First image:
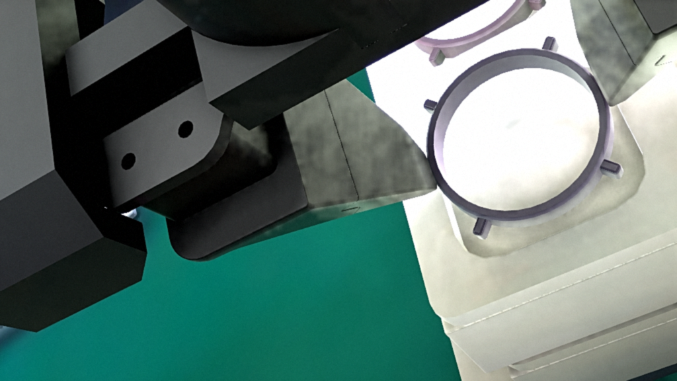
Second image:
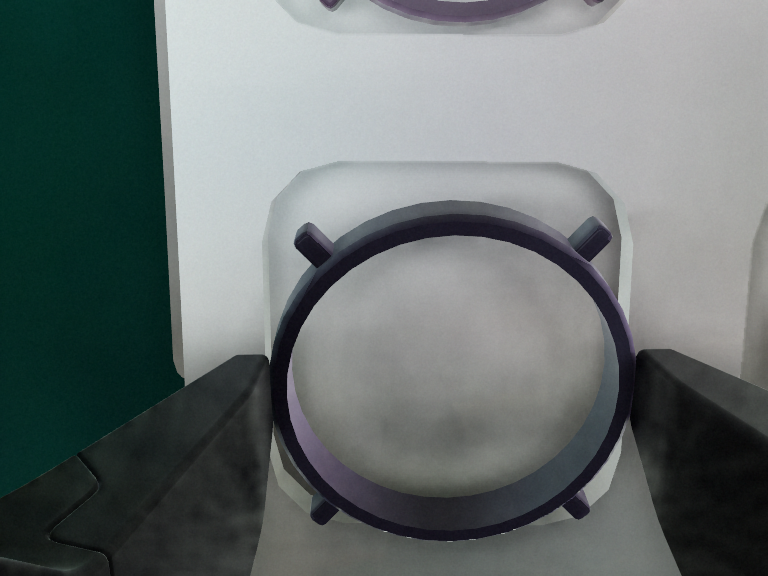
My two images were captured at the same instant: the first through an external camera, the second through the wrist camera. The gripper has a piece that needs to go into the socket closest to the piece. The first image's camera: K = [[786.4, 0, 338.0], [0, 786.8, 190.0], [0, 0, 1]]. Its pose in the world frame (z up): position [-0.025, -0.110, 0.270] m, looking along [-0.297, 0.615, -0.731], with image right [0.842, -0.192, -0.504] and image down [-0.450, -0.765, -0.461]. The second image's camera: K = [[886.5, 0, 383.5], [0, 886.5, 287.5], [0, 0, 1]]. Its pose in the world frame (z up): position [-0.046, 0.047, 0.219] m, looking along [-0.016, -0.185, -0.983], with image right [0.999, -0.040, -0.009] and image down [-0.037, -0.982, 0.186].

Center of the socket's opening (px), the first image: (526, 150)
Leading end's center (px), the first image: (520, 141)
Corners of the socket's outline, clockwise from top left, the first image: (419, 120), (585, 38), (662, 189), (464, 273)
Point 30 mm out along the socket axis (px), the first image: (484, 86)
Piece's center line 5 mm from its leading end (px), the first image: (515, 134)
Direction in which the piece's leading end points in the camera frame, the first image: [0.45, 0.31, 0.84]
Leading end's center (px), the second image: (448, 366)
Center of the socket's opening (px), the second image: (445, 347)
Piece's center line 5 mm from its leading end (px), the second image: (451, 383)
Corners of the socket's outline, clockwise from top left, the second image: (259, 157), (639, 160), (617, 527), (266, 523)
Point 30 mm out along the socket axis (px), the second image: (462, 419)
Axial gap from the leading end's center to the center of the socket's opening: 6.0 mm
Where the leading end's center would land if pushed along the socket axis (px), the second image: (445, 354)
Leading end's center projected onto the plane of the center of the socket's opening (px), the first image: (527, 153)
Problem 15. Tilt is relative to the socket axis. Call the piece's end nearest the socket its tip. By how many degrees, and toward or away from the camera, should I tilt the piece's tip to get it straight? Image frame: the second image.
11 degrees, away from the camera.
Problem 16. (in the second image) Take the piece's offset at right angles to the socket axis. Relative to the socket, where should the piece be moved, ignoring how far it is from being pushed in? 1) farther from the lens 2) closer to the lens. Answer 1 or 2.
2
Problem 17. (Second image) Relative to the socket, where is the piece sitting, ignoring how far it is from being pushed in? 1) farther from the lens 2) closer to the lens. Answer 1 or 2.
1
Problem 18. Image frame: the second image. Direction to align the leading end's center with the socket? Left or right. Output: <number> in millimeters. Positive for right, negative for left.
0.2
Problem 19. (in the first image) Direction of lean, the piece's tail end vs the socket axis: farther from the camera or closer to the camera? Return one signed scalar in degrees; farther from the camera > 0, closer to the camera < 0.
-11
